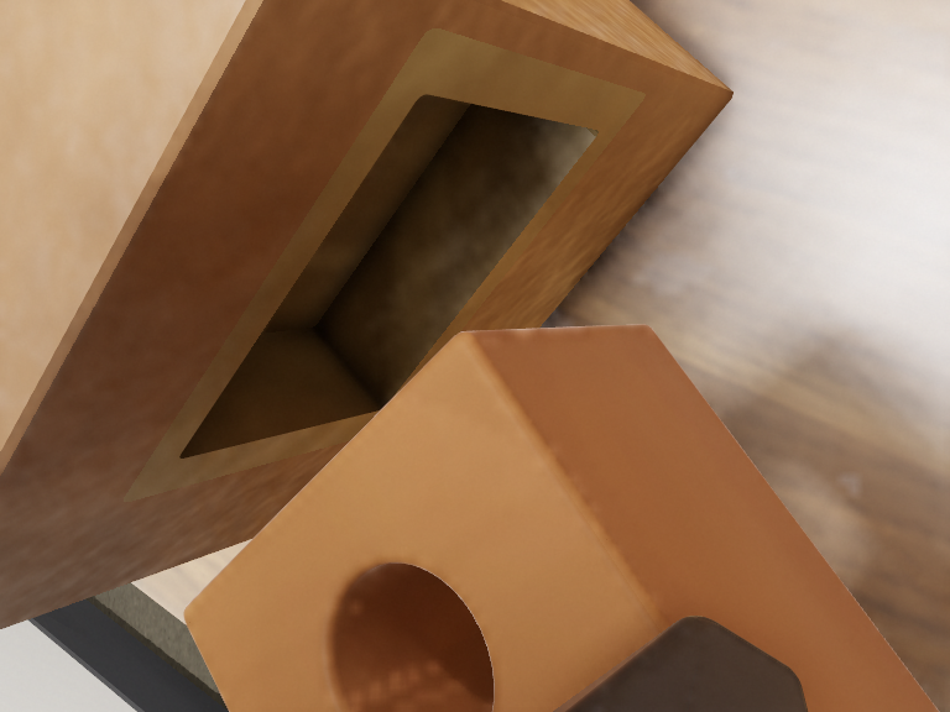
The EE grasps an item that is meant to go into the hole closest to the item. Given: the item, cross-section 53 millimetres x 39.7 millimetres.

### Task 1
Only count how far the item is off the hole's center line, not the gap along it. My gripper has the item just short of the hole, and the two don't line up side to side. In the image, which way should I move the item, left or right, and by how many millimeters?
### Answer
Right, 11.8 mm

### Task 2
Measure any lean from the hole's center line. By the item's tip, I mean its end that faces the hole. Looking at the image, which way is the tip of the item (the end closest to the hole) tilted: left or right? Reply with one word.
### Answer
right
